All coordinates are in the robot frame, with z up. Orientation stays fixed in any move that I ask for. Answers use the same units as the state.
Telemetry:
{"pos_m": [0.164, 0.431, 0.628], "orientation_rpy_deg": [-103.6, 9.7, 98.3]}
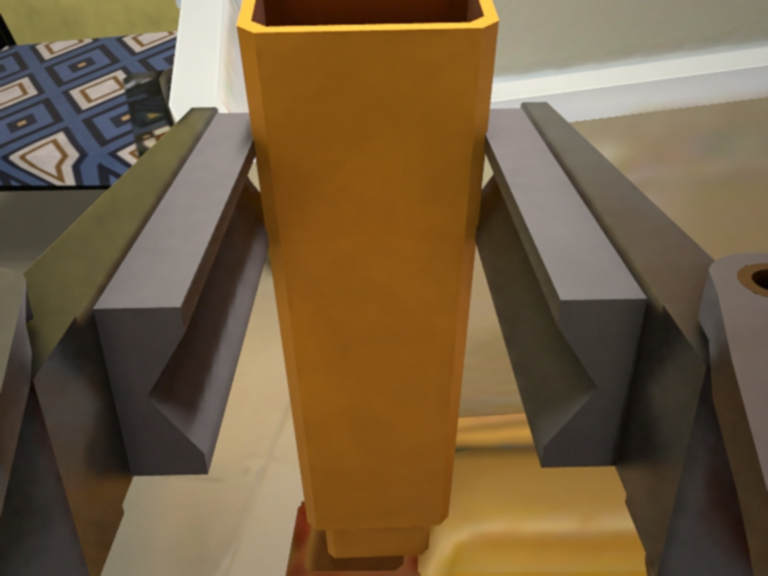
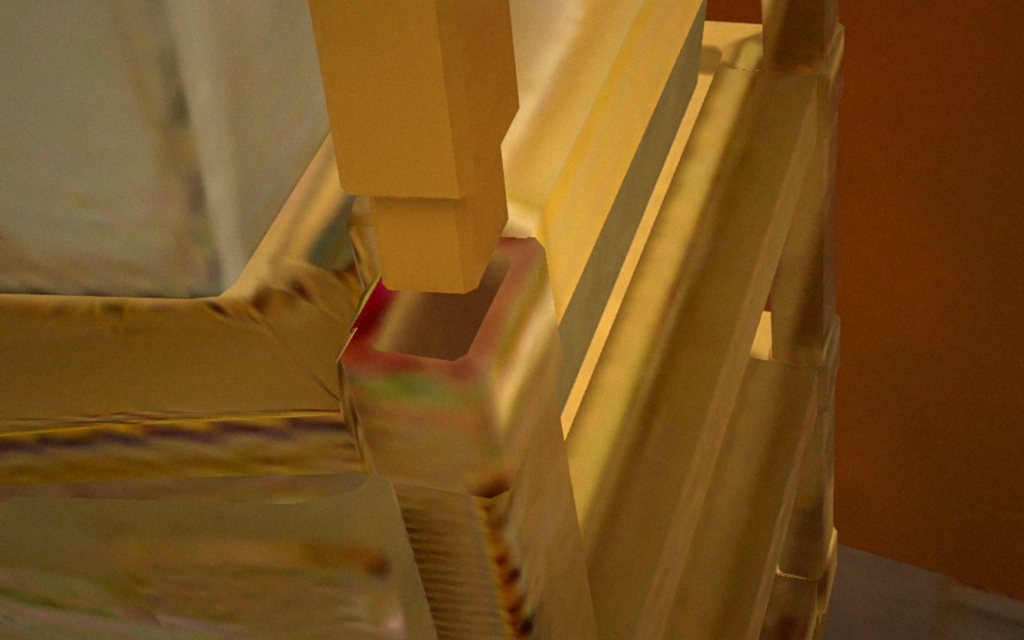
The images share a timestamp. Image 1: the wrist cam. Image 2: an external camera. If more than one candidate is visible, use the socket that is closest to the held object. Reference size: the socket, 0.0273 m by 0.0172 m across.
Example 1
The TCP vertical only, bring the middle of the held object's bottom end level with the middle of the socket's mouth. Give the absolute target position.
[0.164, 0.431, 0.623]
